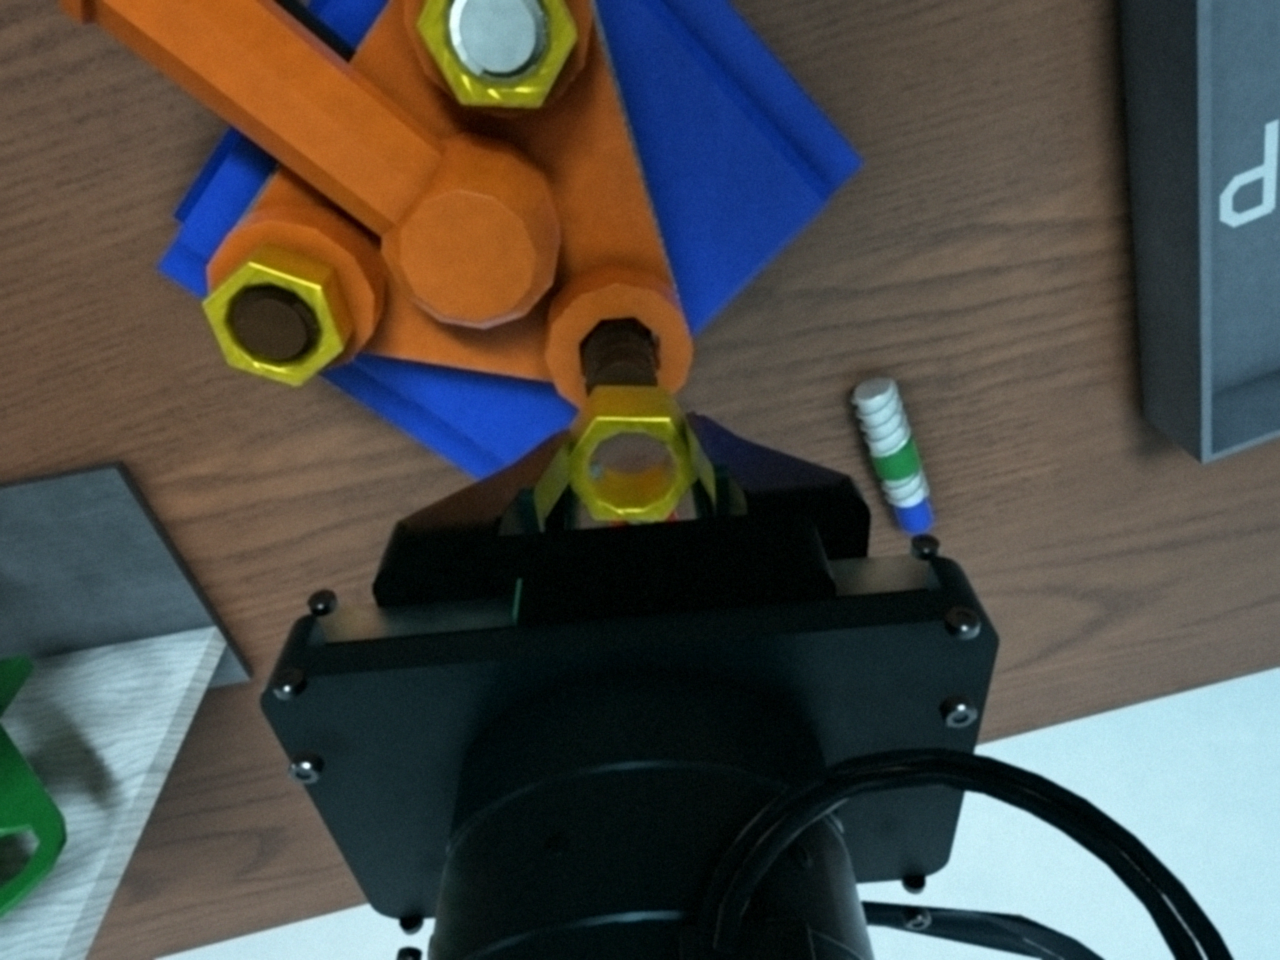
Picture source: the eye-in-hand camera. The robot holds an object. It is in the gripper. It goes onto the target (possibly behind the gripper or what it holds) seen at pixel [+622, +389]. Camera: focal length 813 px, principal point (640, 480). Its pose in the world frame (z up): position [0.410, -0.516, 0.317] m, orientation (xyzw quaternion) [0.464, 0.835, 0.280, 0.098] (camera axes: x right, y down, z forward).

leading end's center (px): (629, 437)
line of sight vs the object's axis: 31 degrees
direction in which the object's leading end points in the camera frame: [-0.03, -0.56, 0.83]
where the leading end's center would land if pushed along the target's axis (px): (623, 399)
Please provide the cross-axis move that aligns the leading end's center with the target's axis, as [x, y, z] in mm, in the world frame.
[-2.5, -2.0, 0.0]
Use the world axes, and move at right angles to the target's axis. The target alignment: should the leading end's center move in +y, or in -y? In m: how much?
0.002 m -y
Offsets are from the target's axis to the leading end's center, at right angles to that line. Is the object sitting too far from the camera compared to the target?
Yes
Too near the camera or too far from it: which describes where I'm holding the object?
Too far from it.
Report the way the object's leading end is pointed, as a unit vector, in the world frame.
[-0.04, 0.05, -1.00]
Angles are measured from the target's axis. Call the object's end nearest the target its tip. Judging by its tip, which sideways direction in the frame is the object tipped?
Right
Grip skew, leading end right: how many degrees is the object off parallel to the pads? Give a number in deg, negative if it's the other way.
0
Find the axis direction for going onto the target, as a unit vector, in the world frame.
[0.00, 0.00, -1.00]
